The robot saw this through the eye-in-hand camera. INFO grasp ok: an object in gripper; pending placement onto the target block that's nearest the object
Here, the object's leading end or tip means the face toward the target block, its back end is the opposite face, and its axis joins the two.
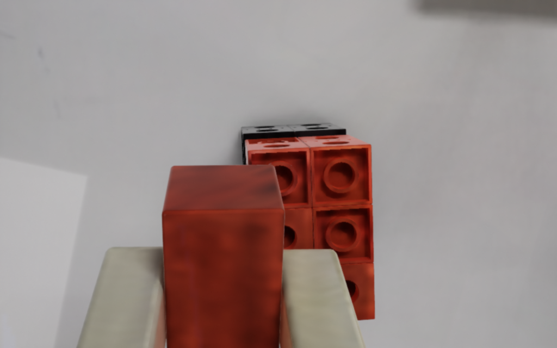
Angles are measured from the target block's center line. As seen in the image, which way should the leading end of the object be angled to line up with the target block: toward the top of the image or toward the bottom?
bottom

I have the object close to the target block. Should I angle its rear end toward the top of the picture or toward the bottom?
Top

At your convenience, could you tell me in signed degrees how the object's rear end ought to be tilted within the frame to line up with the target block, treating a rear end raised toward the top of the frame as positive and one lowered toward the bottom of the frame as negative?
+14°

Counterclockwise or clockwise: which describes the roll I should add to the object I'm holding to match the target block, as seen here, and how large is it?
Counterclockwise, 3°.

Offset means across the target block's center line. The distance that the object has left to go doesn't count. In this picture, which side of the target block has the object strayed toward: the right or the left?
It has strayed toward the left.

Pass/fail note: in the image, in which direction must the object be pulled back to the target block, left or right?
Right

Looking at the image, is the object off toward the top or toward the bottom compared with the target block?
It's off toward the bottom of the image.

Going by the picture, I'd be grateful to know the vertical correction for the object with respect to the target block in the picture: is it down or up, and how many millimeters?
Up, 2.8 mm

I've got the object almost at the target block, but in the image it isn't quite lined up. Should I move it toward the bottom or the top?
top
